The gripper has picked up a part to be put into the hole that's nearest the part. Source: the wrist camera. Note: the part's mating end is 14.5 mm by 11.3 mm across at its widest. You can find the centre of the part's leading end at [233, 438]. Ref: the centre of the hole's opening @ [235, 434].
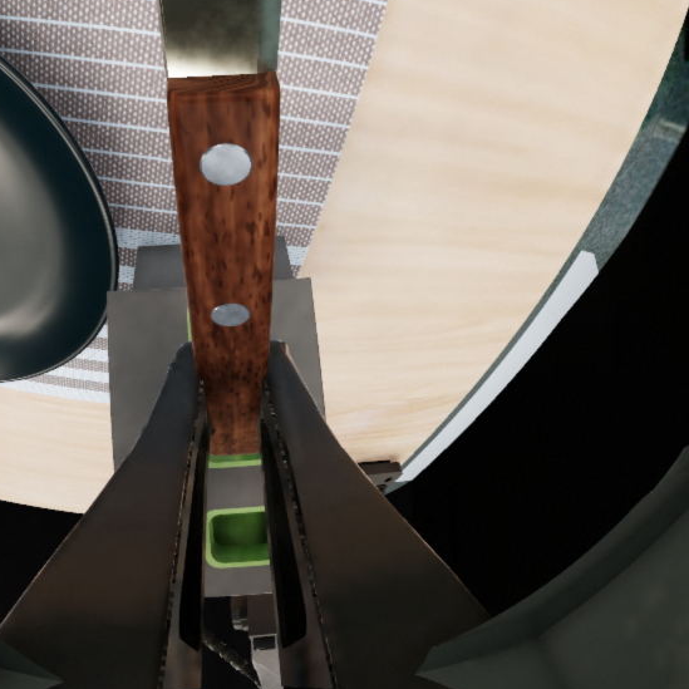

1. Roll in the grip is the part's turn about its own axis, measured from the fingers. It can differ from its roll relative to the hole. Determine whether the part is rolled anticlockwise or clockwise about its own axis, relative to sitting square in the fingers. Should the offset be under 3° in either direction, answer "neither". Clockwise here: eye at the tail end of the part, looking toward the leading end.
neither
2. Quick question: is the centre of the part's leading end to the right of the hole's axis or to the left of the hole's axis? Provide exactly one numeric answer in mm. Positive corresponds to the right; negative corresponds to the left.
-0.2
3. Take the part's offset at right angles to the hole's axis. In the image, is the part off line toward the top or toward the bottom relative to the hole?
Toward the top
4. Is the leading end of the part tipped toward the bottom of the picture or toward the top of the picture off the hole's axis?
Down
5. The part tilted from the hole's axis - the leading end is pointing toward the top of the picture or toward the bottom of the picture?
Down
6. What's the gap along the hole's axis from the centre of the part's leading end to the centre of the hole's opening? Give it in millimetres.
Hard to tell from nearly end-on: about 15 to 31 mm. A side view would settle it.
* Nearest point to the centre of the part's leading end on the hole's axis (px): [234, 445]
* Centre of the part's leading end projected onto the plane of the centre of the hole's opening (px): [234, 429]
